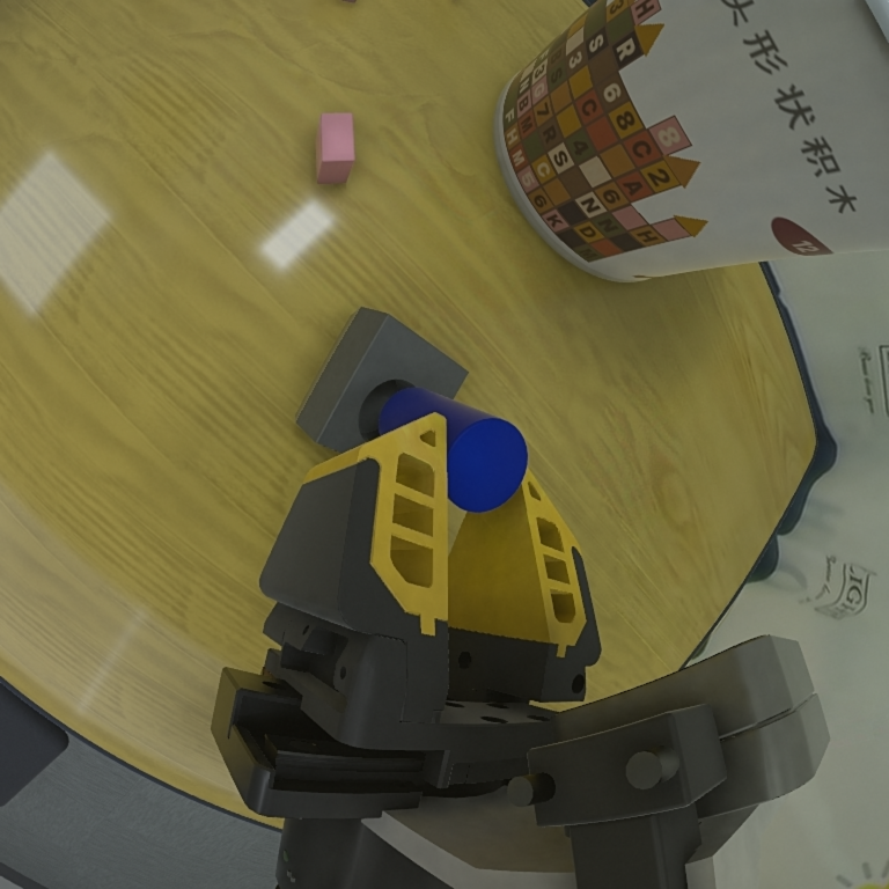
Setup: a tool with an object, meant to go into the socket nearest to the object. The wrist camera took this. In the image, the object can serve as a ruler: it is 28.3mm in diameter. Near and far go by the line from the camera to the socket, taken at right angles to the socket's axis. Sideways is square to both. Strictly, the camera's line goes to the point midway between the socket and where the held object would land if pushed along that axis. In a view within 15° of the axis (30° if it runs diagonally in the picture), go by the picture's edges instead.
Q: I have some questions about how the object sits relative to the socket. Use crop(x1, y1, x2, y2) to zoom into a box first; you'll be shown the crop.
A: crop(290, 280, 600, 590)
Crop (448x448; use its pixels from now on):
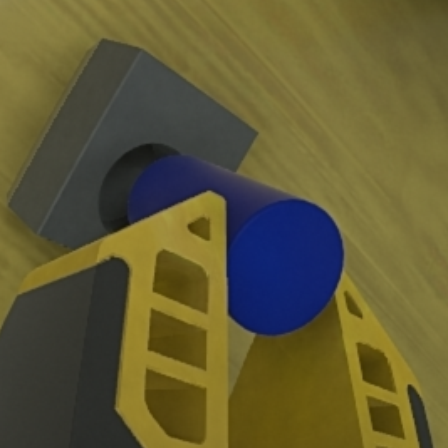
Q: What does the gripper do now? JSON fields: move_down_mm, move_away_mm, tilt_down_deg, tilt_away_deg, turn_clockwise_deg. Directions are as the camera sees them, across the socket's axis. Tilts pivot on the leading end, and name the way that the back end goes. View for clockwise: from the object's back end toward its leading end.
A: {"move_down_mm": 2.0, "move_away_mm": -0.1, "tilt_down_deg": 0, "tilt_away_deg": 13, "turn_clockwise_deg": 0}
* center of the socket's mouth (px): (147, 195)
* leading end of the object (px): (176, 205)
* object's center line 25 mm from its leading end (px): (215, 228)
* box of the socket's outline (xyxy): [98, 143, 192, 245]
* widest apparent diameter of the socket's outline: 108 px
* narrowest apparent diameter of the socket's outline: 87 px
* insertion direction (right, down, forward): [-0.59, -0.37, 0.72]
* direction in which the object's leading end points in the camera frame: [-0.44, -0.26, 0.86]
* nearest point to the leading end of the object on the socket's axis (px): (172, 211)
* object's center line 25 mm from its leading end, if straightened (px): (231, 239)
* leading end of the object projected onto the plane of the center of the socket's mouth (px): (150, 189)
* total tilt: 13°
